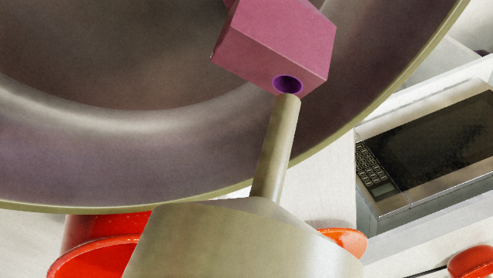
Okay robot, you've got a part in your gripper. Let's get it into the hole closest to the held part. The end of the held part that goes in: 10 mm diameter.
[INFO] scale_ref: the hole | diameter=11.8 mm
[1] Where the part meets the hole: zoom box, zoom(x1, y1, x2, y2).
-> zoom(230, 10, 390, 170)
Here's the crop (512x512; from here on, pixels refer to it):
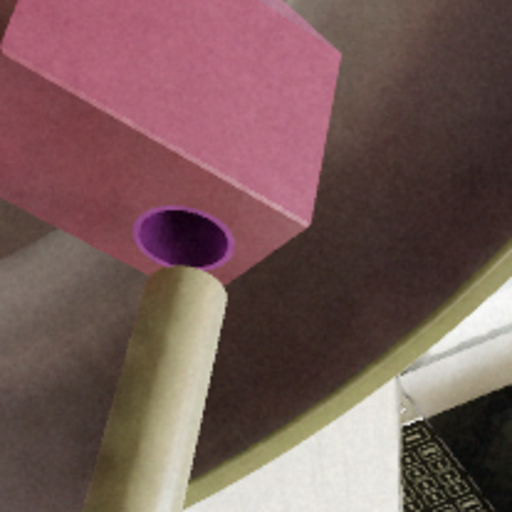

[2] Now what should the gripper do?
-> Tilt the part's tail end 6.8 degrees to the far side, pivoting on its leading end. Shift the part 1.9 mm left and 3.9 mm to the far side. Then push it straight in.

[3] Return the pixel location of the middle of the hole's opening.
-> [183, 239]

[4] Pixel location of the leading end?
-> [185, 294]

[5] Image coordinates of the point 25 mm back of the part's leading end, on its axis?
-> [142, 468]

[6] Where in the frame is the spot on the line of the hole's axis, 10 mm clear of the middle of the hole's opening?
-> [167, 303]

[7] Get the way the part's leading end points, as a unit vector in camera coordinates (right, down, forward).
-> [0.26, -0.81, 0.52]

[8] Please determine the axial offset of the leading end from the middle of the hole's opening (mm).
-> 10.7 mm

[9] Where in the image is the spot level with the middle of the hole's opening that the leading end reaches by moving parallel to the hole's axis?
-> [202, 224]

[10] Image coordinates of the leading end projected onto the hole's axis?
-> [165, 308]
